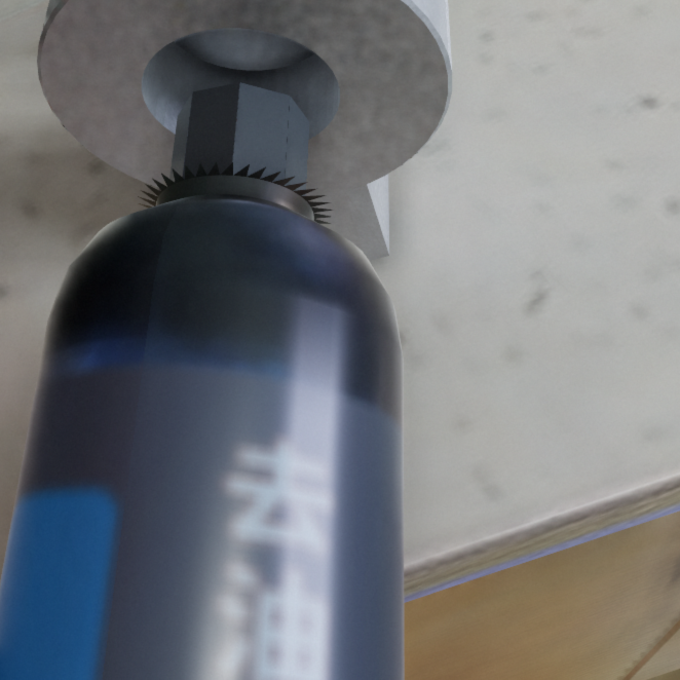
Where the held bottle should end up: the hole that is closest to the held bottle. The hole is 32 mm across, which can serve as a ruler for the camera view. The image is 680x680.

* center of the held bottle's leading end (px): (242, 119)
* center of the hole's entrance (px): (239, 95)
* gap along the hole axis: 4.8 mm
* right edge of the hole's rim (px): (339, 104)

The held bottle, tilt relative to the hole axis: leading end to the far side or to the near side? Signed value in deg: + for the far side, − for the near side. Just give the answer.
-6

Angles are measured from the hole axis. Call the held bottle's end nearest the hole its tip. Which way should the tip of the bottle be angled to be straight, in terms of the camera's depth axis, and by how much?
Away from the camera, 6°
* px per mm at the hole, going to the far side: 3.9
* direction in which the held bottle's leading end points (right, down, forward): [0.11, -0.87, 0.48]
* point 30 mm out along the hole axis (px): (224, 258)
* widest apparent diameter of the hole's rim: 199 px
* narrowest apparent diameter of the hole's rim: 124 px
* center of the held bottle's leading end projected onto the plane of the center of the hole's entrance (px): (245, 95)
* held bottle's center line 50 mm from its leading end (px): (213, 435)
